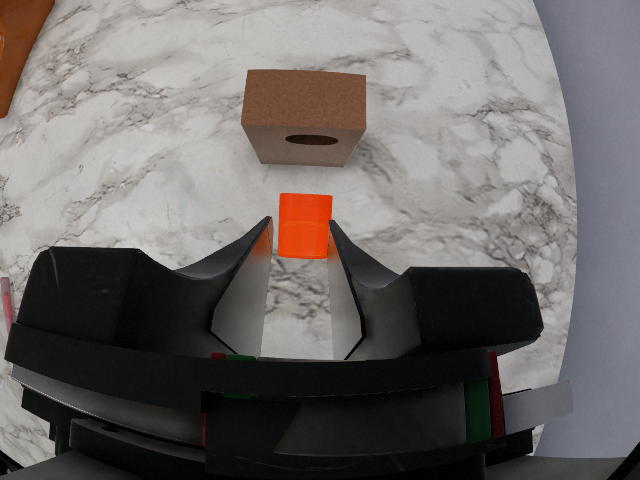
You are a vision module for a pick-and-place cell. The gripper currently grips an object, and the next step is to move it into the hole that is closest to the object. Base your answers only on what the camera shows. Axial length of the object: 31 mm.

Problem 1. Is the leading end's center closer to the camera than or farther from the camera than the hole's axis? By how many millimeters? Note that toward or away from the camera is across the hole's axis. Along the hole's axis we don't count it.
closer, 4.5 mm
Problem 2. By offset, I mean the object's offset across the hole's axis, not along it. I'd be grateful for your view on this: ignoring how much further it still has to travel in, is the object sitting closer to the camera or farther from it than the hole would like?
closer
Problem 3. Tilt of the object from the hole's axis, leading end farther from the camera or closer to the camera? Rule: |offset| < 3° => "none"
closer
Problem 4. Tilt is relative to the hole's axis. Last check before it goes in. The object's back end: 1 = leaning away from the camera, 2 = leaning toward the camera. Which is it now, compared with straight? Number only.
1
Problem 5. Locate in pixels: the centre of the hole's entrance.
[311, 140]
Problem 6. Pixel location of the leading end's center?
[306, 194]
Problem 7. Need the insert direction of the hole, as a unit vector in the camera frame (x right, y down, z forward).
[0.04, -1.00, 0.01]
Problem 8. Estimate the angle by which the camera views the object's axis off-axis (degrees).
88°
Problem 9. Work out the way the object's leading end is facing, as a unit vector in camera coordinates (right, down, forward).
[0.05, -0.99, -0.11]
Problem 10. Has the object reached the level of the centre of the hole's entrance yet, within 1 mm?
no
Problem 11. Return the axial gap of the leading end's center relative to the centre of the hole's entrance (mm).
29.8 mm
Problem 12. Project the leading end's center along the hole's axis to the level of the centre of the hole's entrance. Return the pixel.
[308, 137]
